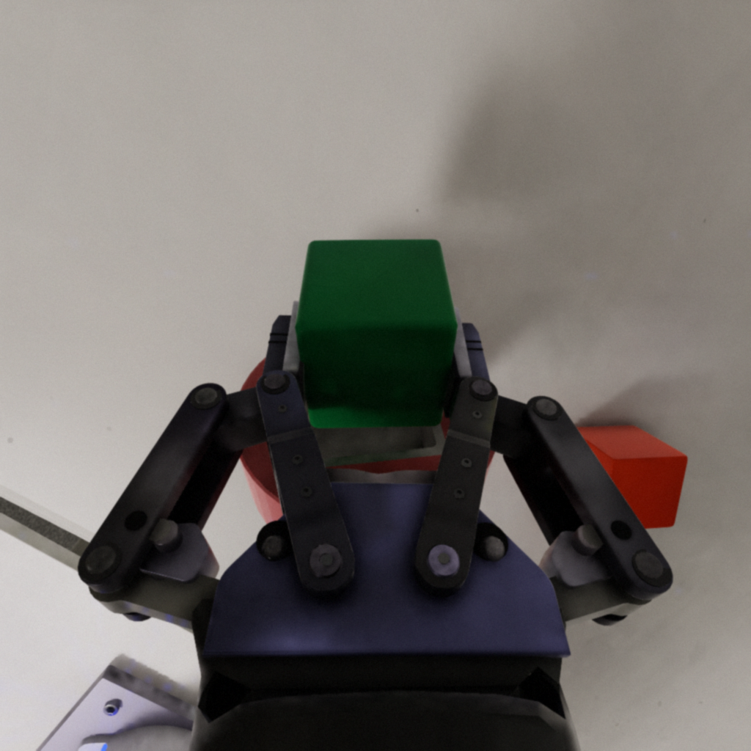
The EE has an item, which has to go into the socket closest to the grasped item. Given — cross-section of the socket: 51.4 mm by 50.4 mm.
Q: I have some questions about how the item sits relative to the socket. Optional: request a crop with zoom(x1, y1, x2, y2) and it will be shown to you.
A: zoom(240, 210, 520, 490)
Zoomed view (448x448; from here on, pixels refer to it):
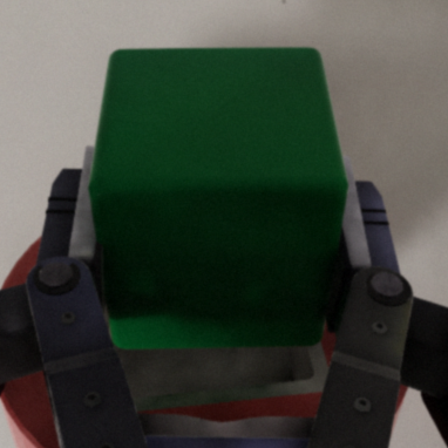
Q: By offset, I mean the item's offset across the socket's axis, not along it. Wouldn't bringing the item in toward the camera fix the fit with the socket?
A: Yes
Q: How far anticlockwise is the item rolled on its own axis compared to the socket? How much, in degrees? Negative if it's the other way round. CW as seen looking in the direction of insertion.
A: -6.8
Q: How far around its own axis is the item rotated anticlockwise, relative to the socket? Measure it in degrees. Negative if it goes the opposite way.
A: -6.8
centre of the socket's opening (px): [203, 310]
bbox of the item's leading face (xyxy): [112, 207, 322, 352]
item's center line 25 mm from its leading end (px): [216, 199]
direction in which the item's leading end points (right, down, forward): [0.00, 0.69, 0.72]
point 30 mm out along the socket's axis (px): [203, 228]
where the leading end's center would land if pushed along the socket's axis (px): [215, 306]
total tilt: 1.1°
